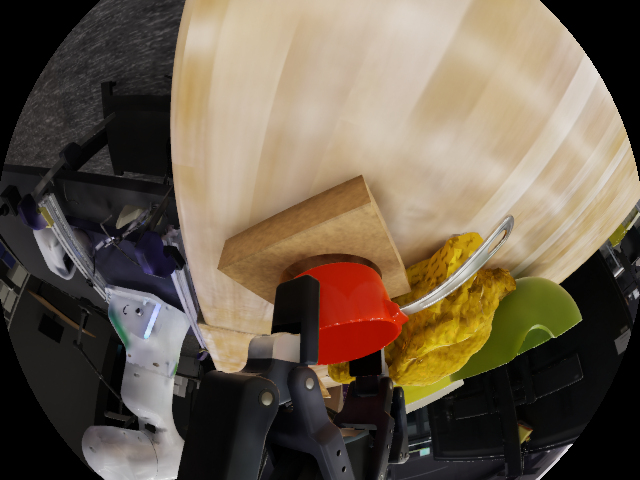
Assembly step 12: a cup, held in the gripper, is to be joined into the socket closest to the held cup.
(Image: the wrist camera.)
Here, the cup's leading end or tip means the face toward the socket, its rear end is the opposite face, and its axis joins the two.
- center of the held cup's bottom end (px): (331, 295)
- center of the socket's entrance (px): (330, 285)
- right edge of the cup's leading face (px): (380, 285)
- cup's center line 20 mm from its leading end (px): (338, 325)
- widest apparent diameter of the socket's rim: 103 px
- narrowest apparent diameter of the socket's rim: 53 px
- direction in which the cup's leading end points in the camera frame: [-0.16, -0.67, 0.72]
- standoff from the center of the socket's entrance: 6.3 mm
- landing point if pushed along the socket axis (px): (330, 285)
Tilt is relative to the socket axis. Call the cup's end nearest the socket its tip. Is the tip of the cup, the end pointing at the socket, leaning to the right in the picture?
No
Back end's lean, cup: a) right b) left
a
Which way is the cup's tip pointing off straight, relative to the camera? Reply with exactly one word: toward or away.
away
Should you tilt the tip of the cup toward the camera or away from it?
toward
